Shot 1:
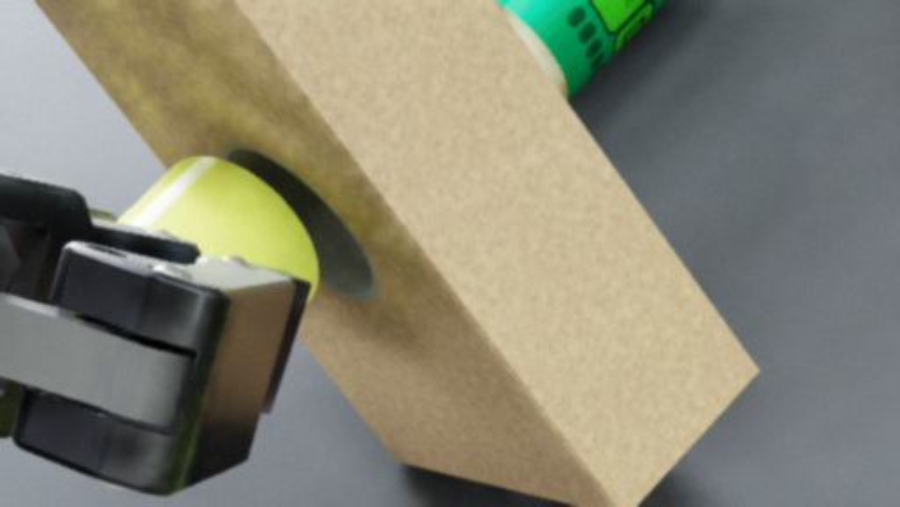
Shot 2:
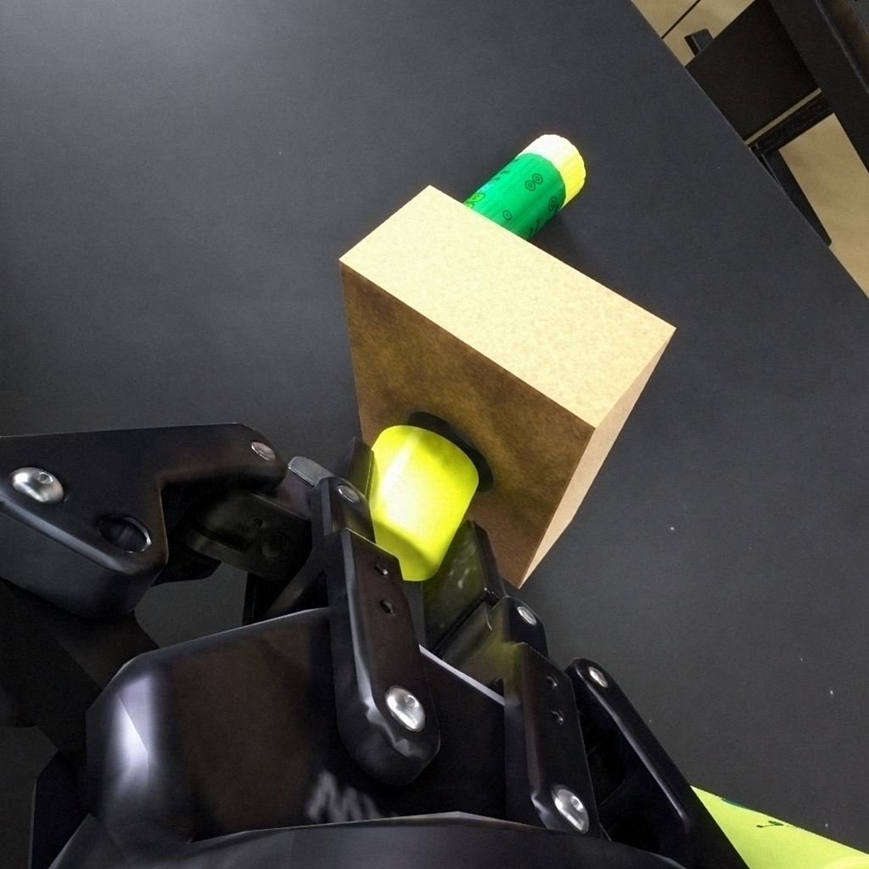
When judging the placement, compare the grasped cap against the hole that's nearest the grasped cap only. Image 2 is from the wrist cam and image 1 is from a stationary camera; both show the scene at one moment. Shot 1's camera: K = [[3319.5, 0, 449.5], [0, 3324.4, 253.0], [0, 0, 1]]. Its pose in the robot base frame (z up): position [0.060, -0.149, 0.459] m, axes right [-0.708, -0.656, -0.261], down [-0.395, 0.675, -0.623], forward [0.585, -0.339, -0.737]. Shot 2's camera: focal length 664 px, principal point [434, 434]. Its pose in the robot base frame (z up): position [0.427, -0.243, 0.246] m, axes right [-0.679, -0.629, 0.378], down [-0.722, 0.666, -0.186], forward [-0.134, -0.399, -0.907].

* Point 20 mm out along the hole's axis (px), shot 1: [215, 306]

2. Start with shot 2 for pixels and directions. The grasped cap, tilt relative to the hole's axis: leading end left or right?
Left

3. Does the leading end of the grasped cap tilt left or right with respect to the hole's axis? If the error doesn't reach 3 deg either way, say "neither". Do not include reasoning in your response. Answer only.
Left
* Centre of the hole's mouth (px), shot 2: [449, 452]
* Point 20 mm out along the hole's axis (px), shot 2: [404, 501]
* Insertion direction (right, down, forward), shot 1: [0.66, -0.67, 0.34]
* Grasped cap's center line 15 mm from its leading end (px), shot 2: [405, 505]
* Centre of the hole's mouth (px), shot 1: [299, 222]

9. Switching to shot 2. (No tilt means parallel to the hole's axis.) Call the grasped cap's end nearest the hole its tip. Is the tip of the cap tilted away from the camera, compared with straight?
Yes

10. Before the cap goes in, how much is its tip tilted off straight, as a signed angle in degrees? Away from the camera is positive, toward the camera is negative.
+10.3°

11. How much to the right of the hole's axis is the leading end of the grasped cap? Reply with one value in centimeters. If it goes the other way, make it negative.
-0.27

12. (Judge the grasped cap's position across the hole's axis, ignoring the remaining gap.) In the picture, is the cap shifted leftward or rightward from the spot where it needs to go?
It's shifted leftward.

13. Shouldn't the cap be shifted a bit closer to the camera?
No

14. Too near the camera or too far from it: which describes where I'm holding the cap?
Too near the camera.
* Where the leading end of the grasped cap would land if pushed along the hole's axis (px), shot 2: [446, 441]
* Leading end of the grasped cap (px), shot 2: [427, 462]
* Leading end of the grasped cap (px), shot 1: [241, 233]
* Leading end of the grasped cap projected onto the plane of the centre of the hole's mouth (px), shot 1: [277, 197]
